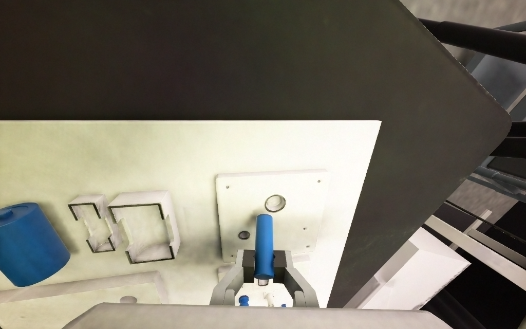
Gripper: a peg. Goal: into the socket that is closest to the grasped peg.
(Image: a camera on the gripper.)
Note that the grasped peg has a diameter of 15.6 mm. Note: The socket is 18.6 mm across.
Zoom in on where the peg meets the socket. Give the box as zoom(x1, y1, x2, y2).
zoom(210, 160, 330, 280)
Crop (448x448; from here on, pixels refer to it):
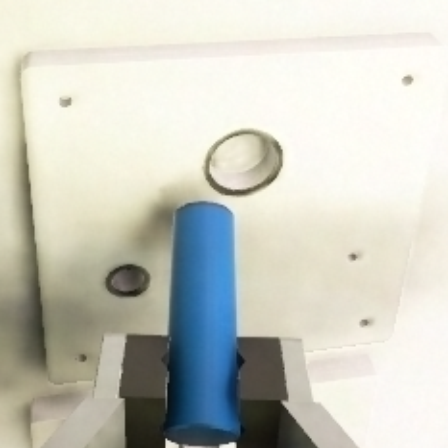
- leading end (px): (203, 215)
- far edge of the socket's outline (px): (250, 189)
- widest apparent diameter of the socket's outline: 69 px
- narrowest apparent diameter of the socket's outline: 55 px
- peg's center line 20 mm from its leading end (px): (203, 293)
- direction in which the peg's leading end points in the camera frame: [0.02, -0.69, 0.72]
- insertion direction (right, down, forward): [-0.17, -0.40, 0.90]
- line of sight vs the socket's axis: 38.9°
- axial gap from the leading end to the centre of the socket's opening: 11 mm
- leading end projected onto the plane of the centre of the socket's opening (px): (196, 188)

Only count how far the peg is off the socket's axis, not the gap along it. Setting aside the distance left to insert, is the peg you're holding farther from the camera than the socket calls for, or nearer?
Farther

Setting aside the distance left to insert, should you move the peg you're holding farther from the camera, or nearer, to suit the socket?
Nearer

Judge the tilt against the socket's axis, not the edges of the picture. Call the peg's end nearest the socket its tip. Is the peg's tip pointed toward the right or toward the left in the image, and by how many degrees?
Toward the right, 14.7°

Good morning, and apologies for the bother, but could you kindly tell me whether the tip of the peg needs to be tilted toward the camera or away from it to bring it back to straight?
Away

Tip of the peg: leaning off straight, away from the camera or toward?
Toward
